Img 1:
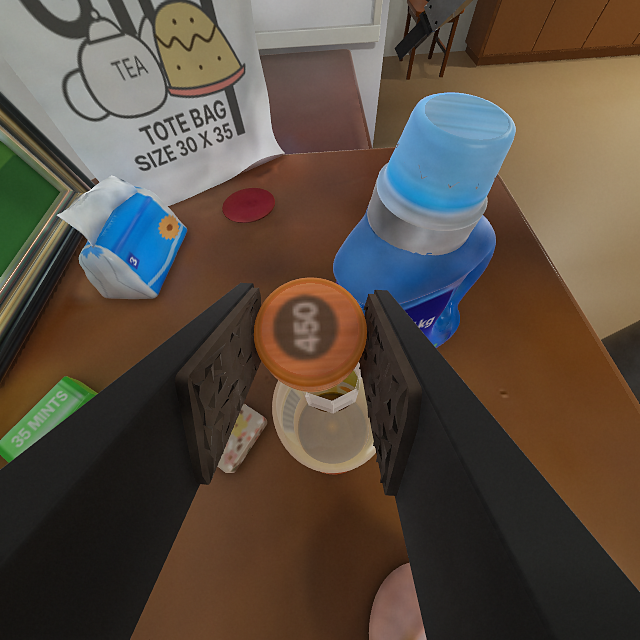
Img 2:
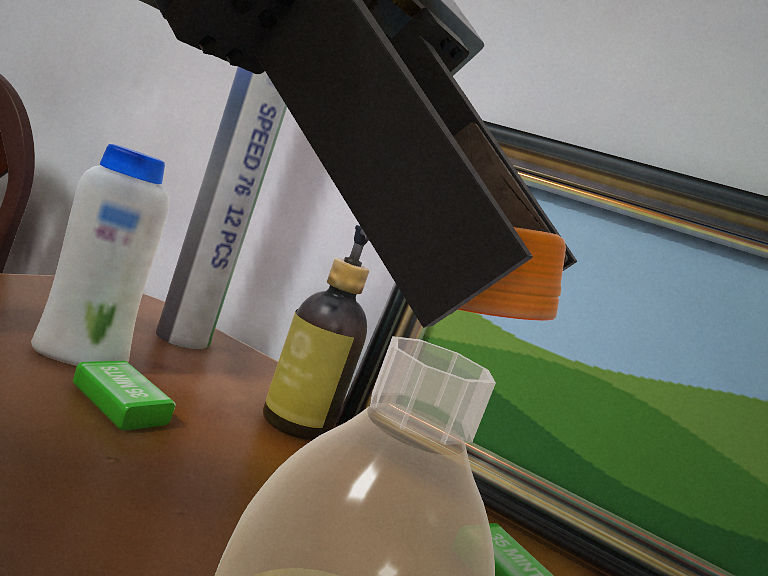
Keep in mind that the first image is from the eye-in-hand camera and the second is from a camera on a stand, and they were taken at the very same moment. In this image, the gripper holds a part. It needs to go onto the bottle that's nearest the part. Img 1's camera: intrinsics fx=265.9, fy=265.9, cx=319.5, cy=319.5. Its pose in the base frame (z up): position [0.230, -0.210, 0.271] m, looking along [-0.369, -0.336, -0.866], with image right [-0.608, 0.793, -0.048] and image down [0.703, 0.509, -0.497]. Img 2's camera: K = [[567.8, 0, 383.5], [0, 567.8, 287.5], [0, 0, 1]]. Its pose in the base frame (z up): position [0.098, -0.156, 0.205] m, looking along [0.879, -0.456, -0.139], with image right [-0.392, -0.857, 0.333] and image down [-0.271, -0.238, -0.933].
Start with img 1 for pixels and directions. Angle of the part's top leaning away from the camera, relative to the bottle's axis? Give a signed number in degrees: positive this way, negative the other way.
-12
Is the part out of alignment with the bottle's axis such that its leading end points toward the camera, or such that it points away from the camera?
away
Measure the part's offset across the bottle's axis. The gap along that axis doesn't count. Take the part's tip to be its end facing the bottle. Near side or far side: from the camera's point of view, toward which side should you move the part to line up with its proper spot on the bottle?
Near side
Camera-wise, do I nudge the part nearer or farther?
nearer
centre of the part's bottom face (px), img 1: (312, 342)
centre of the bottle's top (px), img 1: (329, 368)
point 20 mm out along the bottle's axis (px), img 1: (328, 346)
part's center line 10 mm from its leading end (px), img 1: (311, 335)
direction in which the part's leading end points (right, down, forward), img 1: [0.00, 0.31, 0.95]
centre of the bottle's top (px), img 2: (442, 358)
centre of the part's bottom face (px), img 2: (486, 307)
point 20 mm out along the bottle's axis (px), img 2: (472, 278)
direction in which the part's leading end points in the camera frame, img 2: [-0.14, 0.99, 0.09]
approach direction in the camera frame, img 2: [-0.33, 0.93, 0.14]
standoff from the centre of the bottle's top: 14.4 mm
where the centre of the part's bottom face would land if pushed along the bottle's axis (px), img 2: (464, 363)
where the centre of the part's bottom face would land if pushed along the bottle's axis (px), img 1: (314, 358)
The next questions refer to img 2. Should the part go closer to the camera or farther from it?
Closer
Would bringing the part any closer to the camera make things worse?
No
